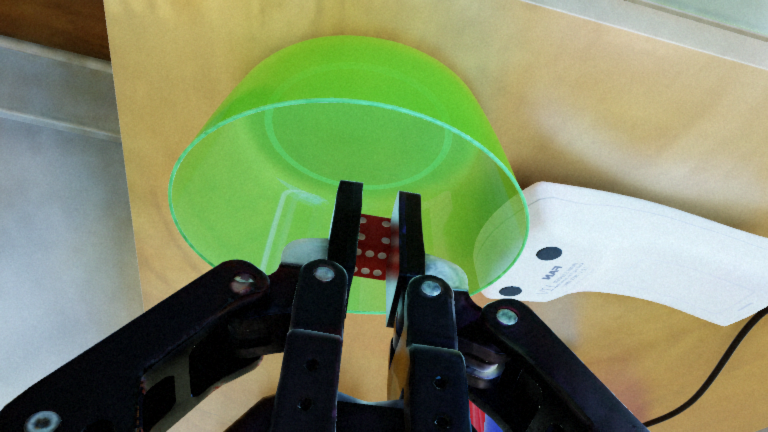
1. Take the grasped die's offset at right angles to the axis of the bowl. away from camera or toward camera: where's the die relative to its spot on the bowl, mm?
toward camera, 6.9 mm
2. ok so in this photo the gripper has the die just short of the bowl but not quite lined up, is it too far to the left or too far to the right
too far to the right
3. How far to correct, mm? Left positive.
6.6 mm
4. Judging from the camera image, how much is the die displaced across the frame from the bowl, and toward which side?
6.6 mm toward the right
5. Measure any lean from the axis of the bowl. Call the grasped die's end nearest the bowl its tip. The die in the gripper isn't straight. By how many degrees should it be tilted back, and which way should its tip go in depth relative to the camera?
14°, tip toward the camera
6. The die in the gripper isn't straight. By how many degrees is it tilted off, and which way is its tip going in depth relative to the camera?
14°, tip away from the camera
